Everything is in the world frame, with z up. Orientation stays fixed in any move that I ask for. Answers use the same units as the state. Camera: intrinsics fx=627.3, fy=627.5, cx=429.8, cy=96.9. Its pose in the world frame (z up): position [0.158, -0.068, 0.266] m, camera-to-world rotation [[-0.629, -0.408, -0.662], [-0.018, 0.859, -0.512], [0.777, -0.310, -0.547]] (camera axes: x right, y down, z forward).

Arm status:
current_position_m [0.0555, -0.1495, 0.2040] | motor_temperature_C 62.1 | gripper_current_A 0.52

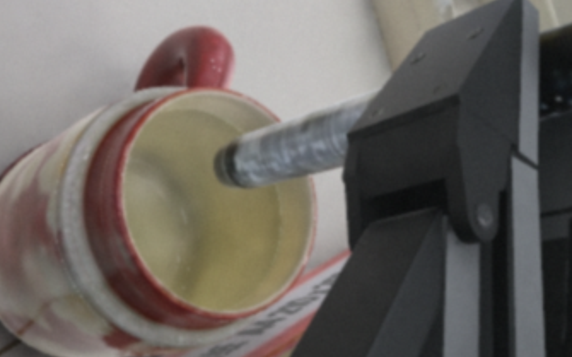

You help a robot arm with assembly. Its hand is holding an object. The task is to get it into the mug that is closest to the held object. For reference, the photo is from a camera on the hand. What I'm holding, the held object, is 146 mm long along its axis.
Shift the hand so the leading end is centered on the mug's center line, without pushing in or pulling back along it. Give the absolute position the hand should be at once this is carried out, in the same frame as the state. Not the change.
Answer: [0.0511, -0.1412, 0.2040]
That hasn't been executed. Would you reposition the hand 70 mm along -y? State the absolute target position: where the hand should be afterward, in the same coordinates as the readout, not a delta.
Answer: [0.0555, -0.2195, 0.2040]
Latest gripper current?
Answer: 0.52 A
